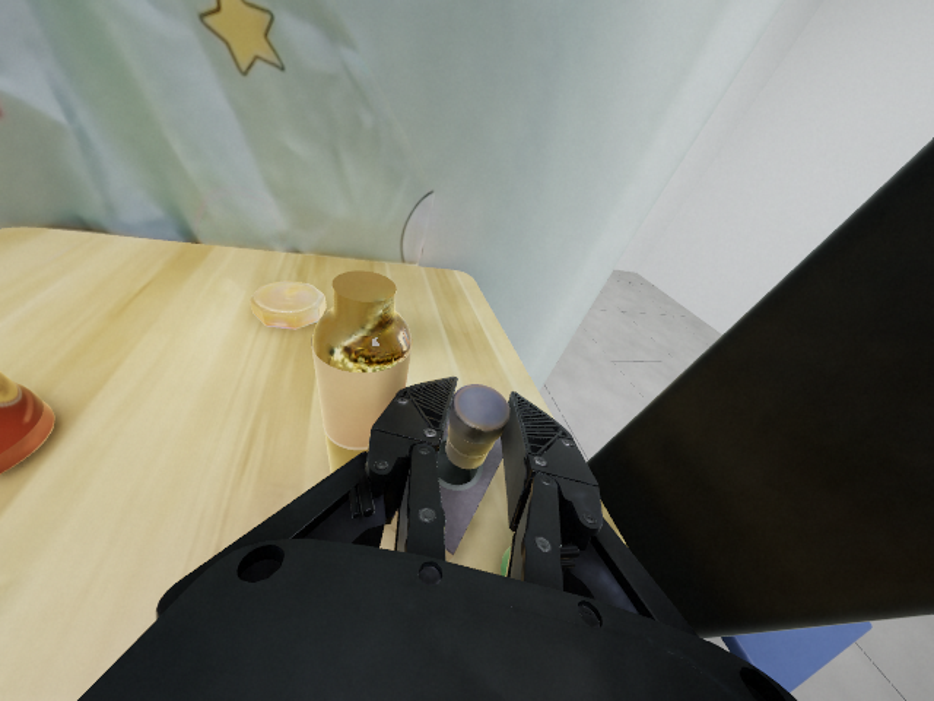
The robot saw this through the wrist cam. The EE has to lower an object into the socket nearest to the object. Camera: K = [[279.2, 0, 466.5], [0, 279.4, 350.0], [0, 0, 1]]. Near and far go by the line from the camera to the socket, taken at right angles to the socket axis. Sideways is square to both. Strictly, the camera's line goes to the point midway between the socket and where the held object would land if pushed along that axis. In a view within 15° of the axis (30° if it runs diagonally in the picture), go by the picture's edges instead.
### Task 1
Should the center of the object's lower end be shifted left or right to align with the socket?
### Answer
left
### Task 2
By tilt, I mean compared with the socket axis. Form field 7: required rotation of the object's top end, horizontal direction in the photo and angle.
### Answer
Right, 3.8°
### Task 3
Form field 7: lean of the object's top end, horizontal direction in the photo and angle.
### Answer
Left, 3.8°
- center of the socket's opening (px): [455, 460]
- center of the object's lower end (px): [465, 449]
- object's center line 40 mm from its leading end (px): [479, 410]
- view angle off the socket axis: 29.7 degrees
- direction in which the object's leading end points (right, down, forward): [-0.19, 0.77, 0.61]
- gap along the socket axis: 17 mm
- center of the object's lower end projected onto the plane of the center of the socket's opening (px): [460, 462]
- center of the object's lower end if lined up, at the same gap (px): [460, 448]
